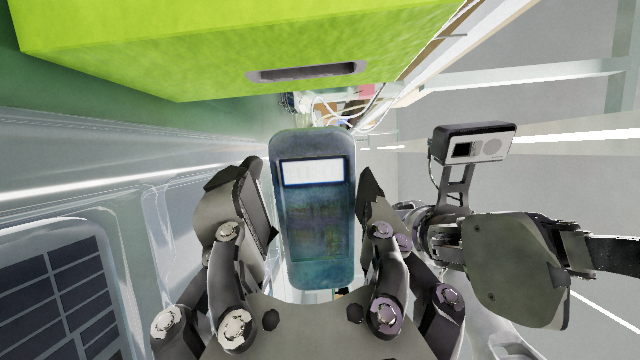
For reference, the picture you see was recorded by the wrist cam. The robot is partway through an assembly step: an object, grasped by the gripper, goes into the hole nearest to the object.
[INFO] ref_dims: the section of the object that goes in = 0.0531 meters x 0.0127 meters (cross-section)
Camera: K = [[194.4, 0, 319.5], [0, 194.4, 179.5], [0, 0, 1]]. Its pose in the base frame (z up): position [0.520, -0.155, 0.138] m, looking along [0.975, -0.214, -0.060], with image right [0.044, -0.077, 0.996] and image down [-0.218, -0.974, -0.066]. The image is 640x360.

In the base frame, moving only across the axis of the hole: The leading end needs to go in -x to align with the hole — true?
yes

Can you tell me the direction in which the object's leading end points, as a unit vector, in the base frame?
[-0.16, 0.99, 0.02]

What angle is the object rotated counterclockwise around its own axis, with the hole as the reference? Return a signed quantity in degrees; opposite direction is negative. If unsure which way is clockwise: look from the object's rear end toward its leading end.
-4

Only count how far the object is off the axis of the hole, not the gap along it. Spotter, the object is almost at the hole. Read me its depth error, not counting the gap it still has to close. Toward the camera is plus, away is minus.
-3.1 mm

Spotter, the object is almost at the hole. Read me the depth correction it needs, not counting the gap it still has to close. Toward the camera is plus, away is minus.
+3.1 mm

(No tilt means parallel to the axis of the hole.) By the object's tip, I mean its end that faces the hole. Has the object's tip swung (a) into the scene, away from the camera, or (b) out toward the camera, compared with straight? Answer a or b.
b

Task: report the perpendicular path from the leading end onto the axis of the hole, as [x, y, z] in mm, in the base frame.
[-3.1, 0.2, 0.2]

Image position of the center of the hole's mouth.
(305, 72)

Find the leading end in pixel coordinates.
(310, 127)

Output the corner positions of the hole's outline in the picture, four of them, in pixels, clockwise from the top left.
(251, 72), (358, 61), (354, 73), (261, 82)

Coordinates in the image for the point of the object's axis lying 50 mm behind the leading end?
(315, 202)

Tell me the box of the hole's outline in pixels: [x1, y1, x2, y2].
[251, 61, 358, 82]

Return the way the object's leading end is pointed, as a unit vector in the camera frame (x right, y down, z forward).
[-0.06, -0.93, -0.37]

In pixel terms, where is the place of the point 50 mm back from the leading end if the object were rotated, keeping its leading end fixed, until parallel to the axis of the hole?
(316, 209)

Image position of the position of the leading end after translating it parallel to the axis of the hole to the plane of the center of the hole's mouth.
(306, 75)
